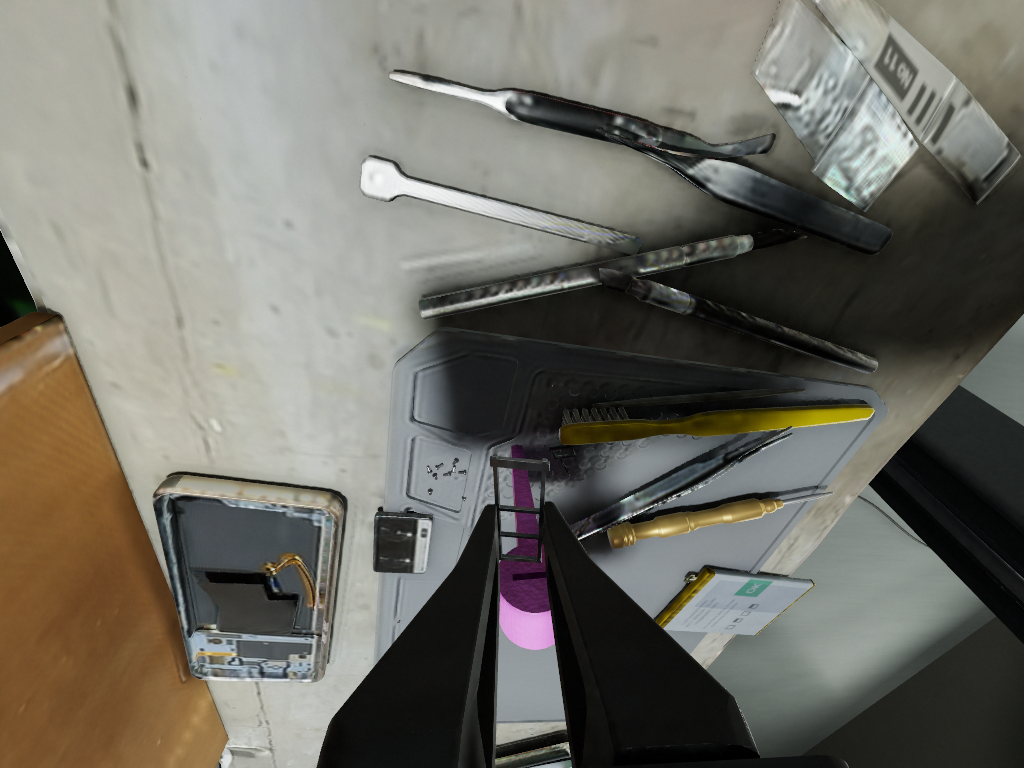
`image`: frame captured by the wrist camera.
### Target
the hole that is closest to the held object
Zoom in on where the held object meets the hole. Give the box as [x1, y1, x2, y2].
[410, 440, 630, 660]
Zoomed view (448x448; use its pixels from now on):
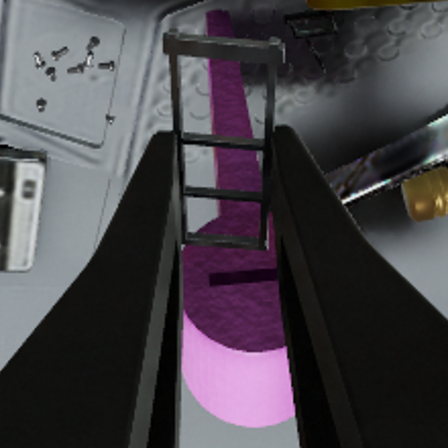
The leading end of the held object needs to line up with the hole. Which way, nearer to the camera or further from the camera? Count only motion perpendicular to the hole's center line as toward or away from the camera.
further
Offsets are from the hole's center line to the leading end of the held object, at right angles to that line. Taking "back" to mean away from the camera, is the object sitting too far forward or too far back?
too far forward
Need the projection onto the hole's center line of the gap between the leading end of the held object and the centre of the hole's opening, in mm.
13.6 mm
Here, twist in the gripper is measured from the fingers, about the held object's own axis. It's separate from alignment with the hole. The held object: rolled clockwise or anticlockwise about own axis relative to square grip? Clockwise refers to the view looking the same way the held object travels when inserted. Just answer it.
clockwise
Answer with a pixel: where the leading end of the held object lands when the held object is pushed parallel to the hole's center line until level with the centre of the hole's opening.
(224, 295)
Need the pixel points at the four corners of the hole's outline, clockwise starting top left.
(208, 273), (296, 265), (298, 278), (209, 286)
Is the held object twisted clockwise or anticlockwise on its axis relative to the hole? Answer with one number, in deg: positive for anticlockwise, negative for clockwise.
-14
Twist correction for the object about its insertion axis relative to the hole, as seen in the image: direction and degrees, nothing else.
counterclockwise 14°
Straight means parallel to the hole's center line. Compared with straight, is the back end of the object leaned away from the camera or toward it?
Away from the camera
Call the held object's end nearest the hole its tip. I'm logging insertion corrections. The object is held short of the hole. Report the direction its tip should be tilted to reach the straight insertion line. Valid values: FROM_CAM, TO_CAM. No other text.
FROM_CAM
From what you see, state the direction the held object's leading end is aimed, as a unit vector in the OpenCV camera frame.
[0.01, 0.87, 0.50]
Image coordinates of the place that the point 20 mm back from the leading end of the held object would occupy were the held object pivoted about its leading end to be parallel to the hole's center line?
(221, 164)
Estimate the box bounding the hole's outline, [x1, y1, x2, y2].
[208, 265, 298, 286]
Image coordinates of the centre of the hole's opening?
(253, 276)
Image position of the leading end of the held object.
(223, 246)
